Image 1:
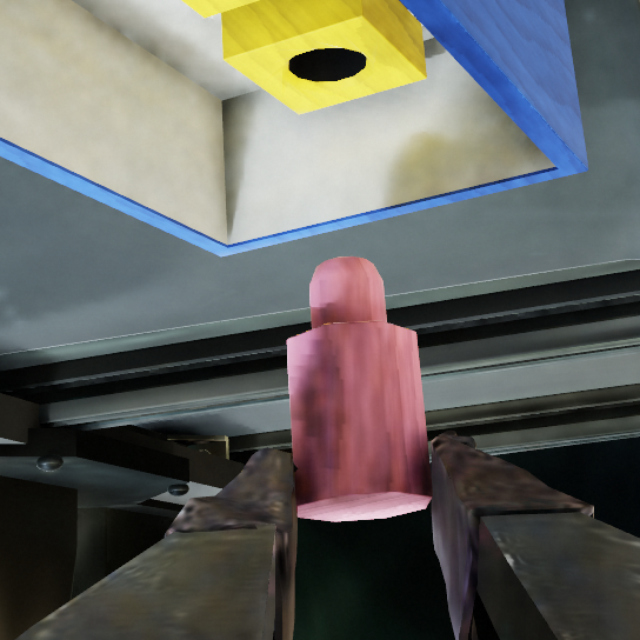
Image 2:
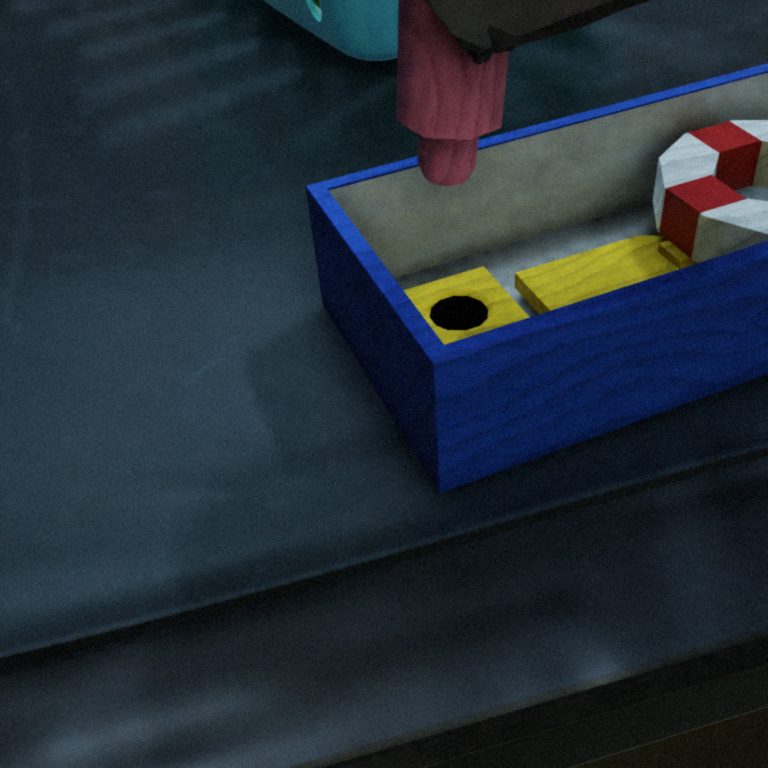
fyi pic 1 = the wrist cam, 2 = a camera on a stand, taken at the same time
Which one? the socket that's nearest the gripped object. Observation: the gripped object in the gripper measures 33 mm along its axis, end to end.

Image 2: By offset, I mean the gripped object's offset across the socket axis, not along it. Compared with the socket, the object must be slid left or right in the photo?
Right
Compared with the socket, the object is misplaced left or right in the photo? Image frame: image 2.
Left
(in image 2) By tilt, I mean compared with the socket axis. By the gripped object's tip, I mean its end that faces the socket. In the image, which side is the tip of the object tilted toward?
Left
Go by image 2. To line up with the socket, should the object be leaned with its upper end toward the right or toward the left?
Its upper end should be leaned toward the left.
